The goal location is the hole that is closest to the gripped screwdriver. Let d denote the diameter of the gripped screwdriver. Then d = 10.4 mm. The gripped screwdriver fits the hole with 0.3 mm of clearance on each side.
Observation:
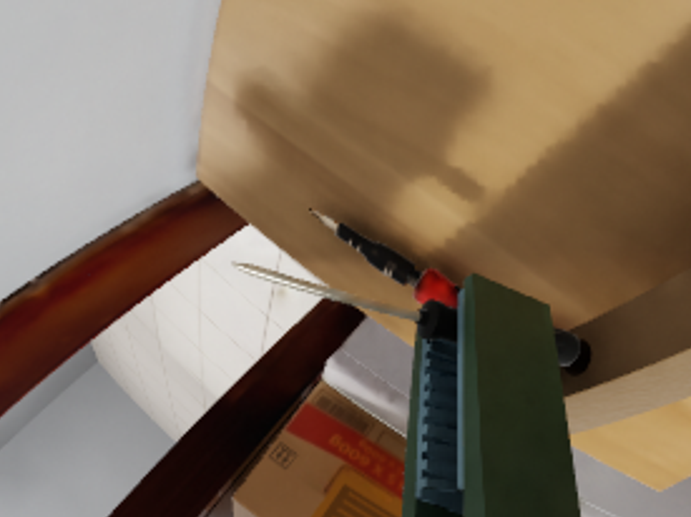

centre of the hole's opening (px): [577, 357]
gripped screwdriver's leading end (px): [570, 349]
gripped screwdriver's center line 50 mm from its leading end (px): [417, 317]
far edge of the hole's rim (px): [564, 353]
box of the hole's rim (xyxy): [563, 339, 591, 376]
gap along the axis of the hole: 3 mm
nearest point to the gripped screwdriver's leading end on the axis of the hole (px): [569, 355]
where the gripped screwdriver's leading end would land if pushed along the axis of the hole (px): [577, 351]
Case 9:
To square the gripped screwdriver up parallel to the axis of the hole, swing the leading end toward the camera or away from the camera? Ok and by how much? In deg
toward, 3°
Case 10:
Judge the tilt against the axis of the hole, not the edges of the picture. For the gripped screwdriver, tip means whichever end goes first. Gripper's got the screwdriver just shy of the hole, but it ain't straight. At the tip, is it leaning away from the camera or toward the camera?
Away
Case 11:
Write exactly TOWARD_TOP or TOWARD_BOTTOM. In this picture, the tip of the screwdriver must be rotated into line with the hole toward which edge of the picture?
TOWARD_BOTTOM
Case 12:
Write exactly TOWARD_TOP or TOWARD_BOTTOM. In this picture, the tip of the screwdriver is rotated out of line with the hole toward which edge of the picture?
TOWARD_TOP
